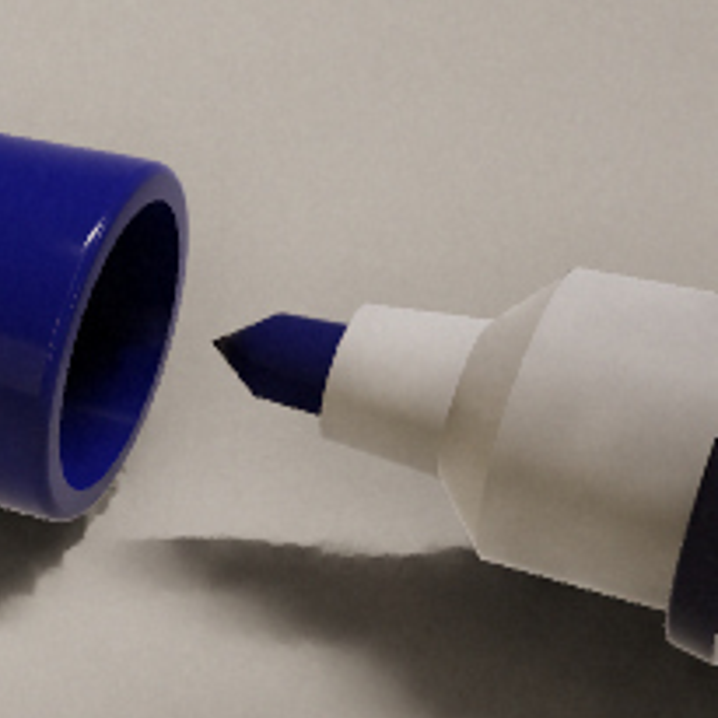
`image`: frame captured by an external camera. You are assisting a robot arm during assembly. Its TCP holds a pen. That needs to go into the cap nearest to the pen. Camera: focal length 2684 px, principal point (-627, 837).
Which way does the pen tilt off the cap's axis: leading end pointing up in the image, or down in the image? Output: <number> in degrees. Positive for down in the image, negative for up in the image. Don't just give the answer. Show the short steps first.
Leading end at (211, 341)
20 mm back along its center line: (617, 435)
If it were straight, that would be at (617, 435)
The difference has a component of 0.2 px down in the image
At about 21.71 px/mm, that's 0.2 / 21.71 = 0.0 mm
Its back end leans asin(0.0 / 20) = 0° that way
Answer: 0
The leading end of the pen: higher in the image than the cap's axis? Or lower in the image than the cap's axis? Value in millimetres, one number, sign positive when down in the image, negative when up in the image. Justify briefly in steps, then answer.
Leading end at (211, 341), cap at (120, 347)
Gap along the axis ≈ 4.8 mm
Pushed straight in, it lands at (121, 320)
Its miss has a component of 26.4 px up in the image
Scale that way ≈ 19.69 px/mm
Offset = 26.4 / 19.69 = 1.3 mm
Answer: -1.3
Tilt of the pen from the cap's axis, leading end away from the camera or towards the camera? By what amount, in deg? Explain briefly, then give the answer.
Leading end at (211, 341)
20 mm back along its center line: (617, 435)
If it were straight, that would be at (617, 435)
The difference has a component of 0.2 px towards the camera
At about 2.95 px/mm, that's 0.2 / 2.95 = 0.1 mm
Its back end leans asin(0.1 / 20) = 0° that way
Answer: 0°
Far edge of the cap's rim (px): (161, 356)
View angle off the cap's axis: 73°
